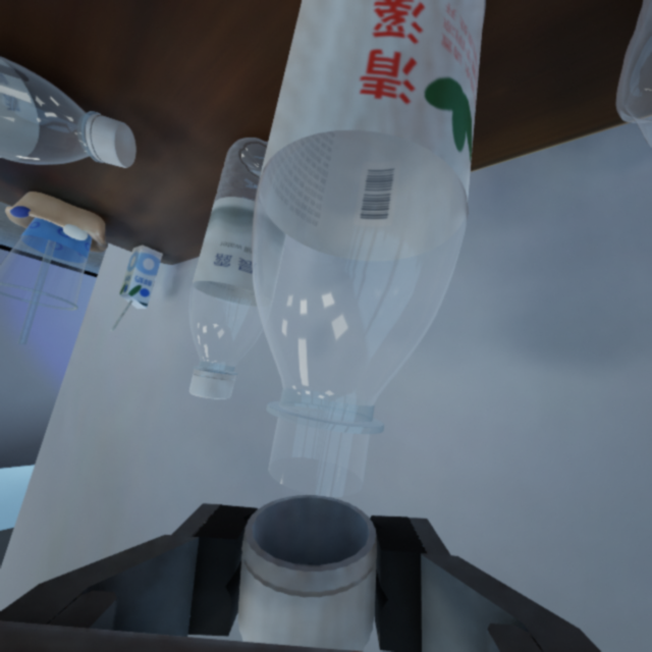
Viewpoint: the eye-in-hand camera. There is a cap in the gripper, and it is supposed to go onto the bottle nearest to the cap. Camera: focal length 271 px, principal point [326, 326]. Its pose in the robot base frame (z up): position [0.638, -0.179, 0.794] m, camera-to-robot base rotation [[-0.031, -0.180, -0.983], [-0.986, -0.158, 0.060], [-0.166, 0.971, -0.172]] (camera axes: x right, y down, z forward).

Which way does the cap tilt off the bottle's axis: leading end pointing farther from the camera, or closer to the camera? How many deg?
closer, 1°
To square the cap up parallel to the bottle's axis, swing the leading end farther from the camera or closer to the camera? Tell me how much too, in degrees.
farther, 1°
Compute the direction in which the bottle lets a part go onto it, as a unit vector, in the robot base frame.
[0.00, 0.00, -1.00]
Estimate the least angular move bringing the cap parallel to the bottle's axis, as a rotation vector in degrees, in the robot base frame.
[-7, 1, 0]
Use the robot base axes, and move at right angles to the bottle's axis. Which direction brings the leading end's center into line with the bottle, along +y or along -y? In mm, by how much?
+y, 0.9 mm
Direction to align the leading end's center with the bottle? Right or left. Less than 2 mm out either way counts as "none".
none
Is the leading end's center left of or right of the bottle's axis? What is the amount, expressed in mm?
right, 0.9 mm
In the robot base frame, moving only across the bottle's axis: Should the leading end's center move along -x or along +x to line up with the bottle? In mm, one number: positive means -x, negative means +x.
+7.8
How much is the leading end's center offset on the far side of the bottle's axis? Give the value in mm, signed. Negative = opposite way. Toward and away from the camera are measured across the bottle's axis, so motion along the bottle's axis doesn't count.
-7.8
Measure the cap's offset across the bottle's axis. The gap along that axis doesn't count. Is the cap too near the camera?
Yes
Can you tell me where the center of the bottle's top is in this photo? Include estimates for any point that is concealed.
[324, 419]
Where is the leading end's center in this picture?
[311, 524]
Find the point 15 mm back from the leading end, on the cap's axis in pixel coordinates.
[307, 595]
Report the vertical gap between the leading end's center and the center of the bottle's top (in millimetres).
23.0 mm
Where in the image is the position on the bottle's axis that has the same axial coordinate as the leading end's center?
[310, 508]
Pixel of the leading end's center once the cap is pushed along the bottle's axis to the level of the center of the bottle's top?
[327, 425]
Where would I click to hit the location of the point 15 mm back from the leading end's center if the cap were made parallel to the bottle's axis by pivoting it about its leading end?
[299, 595]
